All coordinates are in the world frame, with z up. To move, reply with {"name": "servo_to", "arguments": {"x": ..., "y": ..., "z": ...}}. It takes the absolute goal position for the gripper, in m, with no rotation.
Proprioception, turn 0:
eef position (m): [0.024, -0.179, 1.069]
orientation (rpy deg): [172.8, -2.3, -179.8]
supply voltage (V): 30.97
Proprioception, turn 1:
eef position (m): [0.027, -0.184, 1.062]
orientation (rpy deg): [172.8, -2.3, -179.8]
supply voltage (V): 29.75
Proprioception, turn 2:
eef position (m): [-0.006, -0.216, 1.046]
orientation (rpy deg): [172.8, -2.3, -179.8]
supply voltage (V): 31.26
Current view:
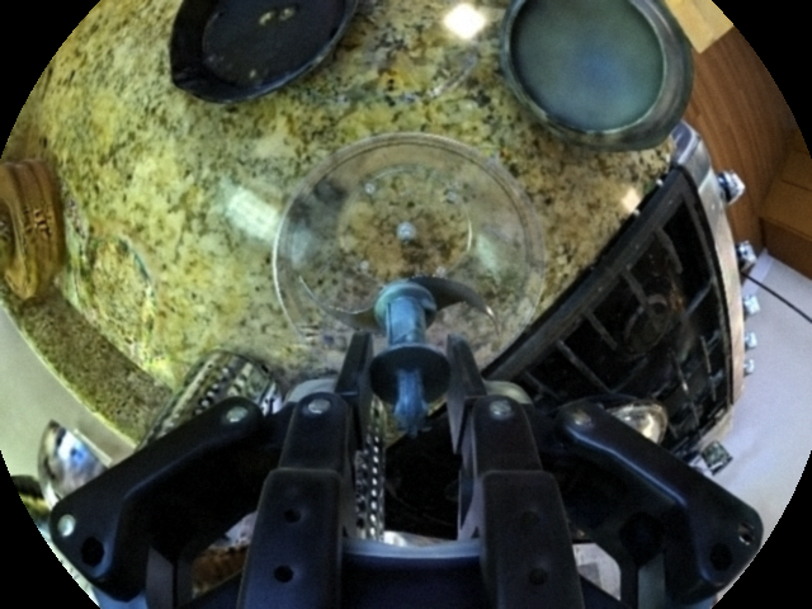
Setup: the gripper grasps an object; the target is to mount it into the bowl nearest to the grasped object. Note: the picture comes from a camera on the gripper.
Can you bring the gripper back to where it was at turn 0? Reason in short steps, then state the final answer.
Now at [-0.006, -0.216, 1.046]
Move by [0.030, 0.037, 0.023]
x: -0.006 + 0.030 = 0.024
y: -0.216 + 0.037 = -0.179
z: 1.046 + 0.023 = 1.069
Answer: {"name": "servo_to", "arguments": {"x": 0.024, "y": -0.179, "z": 1.069}}
